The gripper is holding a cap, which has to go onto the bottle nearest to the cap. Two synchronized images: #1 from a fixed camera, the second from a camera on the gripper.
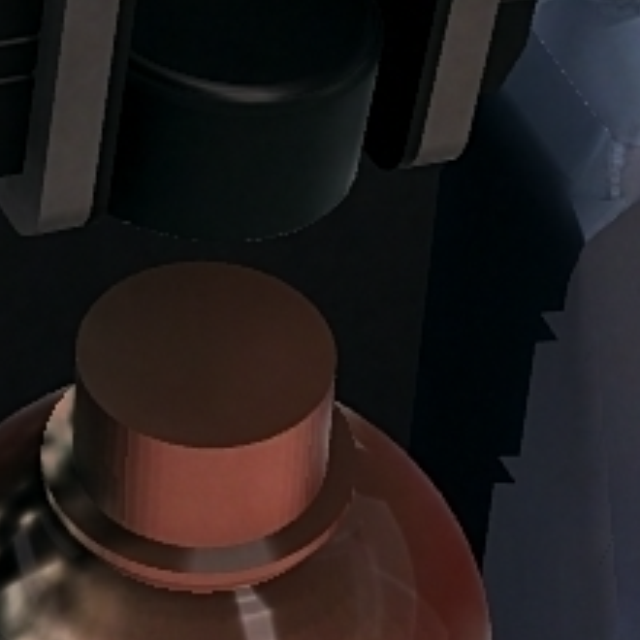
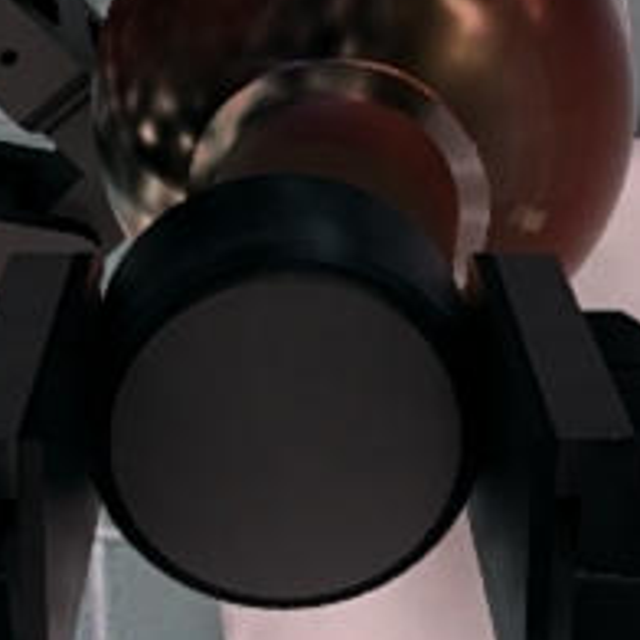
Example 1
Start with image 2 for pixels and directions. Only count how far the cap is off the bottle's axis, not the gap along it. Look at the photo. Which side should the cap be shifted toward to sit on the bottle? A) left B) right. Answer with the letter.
B
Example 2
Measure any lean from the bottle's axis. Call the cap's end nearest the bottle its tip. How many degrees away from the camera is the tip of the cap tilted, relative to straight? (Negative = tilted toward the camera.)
3°
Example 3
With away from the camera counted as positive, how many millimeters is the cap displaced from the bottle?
-3.8 mm
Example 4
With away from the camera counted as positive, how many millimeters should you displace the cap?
3.8 mm
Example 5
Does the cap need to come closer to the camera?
No.
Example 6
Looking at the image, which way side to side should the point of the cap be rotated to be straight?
Right
